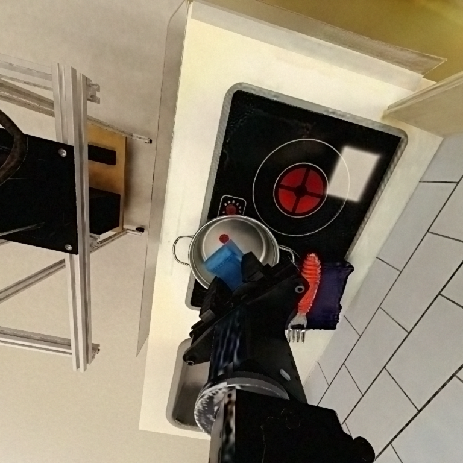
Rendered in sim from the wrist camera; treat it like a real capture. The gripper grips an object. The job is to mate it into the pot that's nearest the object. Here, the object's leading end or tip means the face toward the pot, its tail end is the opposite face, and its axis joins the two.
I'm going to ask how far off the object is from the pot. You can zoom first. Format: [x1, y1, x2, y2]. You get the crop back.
[150, 150, 350, 350]
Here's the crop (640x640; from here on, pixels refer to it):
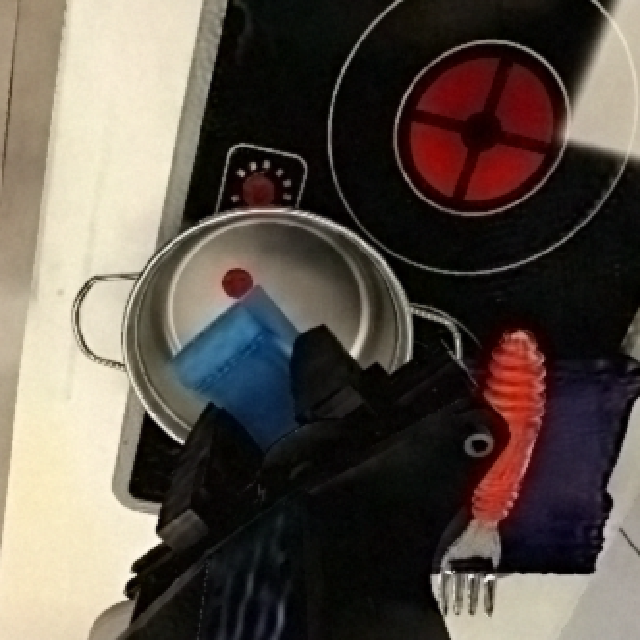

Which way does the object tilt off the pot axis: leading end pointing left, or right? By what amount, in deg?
8° right

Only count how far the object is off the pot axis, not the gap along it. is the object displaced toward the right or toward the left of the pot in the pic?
toward the right

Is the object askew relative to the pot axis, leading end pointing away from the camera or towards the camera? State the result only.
away

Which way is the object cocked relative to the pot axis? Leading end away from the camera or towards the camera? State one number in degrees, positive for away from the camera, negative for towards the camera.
11

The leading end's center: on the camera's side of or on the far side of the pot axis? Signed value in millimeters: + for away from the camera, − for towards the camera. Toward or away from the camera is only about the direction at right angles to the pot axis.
6.1

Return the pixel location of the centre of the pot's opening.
[267, 349]

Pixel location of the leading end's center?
[286, 383]

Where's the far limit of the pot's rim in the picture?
[272, 465]

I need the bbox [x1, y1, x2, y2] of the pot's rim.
[129, 214, 406, 464]

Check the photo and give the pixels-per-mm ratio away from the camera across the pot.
2.6

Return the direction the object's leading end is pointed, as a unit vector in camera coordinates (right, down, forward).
[0.16, -0.14, 0.98]

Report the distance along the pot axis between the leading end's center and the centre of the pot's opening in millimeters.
12.4 mm

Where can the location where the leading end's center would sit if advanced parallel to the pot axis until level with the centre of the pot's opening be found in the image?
[285, 364]

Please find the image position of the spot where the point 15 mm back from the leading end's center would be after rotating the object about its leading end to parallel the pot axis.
[288, 409]

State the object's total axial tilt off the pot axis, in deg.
13
